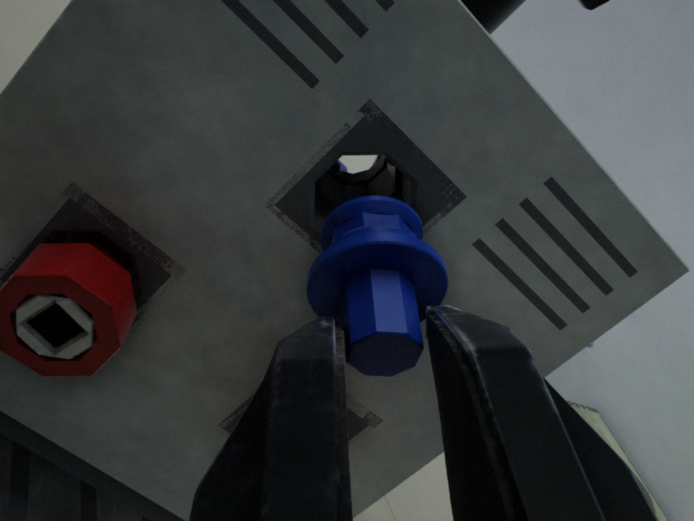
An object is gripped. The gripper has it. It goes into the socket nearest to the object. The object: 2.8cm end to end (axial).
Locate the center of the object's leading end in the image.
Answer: [370, 226]

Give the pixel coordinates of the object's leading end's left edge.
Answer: [323, 233]

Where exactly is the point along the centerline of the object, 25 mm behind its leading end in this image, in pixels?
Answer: [382, 339]

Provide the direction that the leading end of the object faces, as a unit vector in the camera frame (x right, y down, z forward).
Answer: [-0.05, -0.72, 0.69]

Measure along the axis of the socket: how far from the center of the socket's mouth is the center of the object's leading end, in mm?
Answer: 11 mm

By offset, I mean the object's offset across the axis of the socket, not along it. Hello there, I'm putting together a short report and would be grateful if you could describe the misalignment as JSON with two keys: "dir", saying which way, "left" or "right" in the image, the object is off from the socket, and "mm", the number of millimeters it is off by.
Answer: {"dir": "right", "mm": 1}

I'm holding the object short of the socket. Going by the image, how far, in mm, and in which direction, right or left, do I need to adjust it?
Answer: 1 mm, left

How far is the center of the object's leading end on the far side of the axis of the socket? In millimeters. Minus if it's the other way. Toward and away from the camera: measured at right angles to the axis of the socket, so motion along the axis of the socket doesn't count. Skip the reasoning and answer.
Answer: 0

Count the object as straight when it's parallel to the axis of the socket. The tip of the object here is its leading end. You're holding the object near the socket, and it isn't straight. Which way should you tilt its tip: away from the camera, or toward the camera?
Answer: away

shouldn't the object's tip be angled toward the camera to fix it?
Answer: no
